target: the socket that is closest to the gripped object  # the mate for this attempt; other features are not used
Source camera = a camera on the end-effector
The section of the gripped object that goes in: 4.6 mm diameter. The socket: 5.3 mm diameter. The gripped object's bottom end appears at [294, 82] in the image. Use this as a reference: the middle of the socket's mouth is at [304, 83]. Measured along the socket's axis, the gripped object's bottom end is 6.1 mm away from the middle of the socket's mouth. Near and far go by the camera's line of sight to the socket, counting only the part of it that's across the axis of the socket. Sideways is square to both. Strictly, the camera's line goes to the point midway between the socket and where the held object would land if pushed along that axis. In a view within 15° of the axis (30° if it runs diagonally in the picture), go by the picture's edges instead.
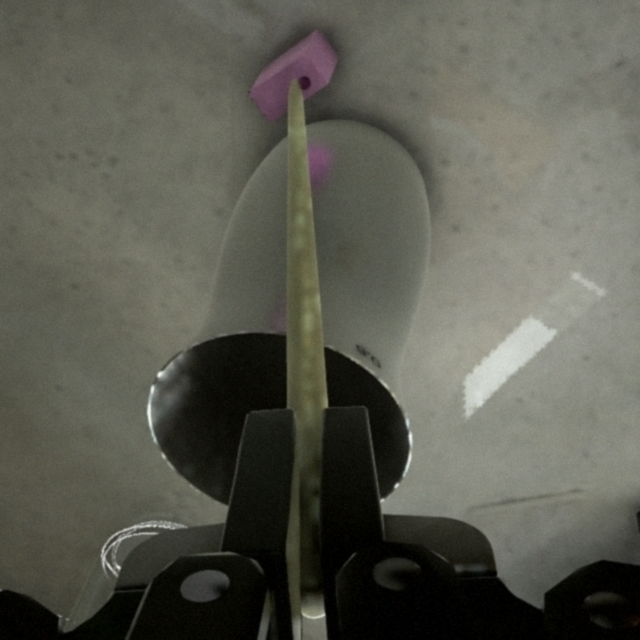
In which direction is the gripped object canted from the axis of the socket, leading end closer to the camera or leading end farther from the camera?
Farther

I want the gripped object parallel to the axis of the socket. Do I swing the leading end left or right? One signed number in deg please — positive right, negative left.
9

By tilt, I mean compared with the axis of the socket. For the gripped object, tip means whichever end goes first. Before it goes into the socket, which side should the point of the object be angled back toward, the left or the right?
It should be angled back toward the right.

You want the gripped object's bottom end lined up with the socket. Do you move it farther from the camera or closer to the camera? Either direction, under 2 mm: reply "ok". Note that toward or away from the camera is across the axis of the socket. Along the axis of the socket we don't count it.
ok

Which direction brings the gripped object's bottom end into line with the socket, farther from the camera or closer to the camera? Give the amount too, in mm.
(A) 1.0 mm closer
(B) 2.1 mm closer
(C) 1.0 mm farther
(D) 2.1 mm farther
C

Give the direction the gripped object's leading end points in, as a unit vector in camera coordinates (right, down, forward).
[-0.04, -0.57, 0.82]

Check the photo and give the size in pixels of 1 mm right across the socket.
2.6

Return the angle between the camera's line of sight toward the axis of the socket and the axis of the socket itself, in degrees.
21°

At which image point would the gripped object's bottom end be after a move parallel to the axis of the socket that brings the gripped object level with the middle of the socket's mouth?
[297, 76]

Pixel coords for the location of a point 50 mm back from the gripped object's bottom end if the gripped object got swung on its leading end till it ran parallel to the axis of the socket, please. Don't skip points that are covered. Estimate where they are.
[268, 133]

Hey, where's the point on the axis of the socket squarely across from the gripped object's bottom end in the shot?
[301, 88]

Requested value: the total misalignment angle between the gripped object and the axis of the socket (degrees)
11°
